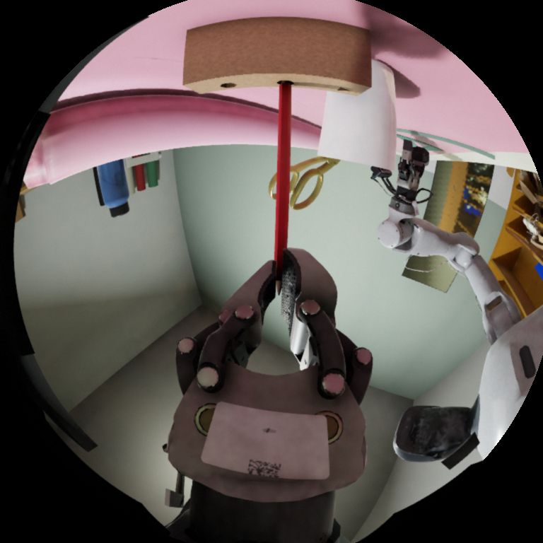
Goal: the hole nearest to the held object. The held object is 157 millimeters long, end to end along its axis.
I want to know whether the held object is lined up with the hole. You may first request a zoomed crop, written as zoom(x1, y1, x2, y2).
zoom(240, 50, 340, 150)
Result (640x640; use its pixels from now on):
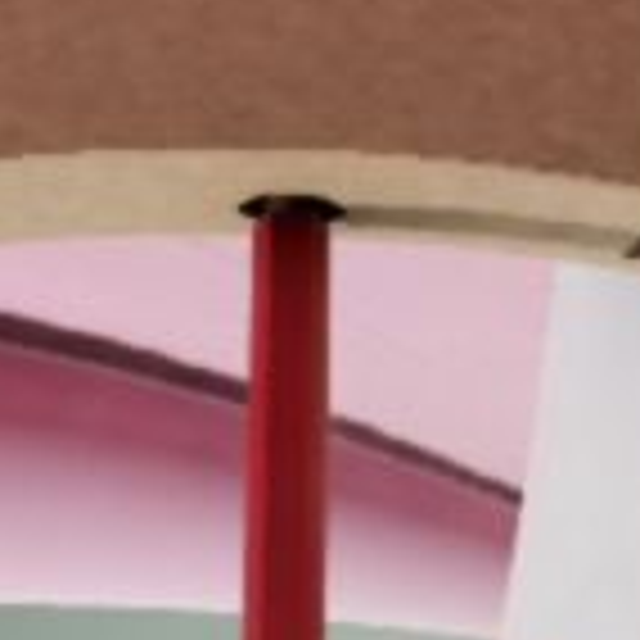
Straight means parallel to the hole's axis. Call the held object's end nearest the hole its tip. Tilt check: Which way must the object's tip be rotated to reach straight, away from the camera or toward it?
The tip must be rotated 18° toward the camera.
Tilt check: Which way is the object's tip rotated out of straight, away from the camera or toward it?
The tip is rotated 18° away from the camera.
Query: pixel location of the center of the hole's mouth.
(292, 210)
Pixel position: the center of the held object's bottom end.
(291, 227)
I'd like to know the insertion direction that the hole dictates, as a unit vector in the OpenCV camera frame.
[0.02, -0.81, -0.59]
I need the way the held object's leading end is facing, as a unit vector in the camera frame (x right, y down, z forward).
[0.03, -0.95, -0.31]
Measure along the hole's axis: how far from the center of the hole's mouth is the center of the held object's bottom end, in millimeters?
2 mm
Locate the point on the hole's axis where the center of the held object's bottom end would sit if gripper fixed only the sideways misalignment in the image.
(292, 223)
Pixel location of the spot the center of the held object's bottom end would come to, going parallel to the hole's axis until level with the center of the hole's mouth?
(291, 214)
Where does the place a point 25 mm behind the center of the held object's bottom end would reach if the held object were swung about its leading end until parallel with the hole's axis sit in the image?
(285, 419)
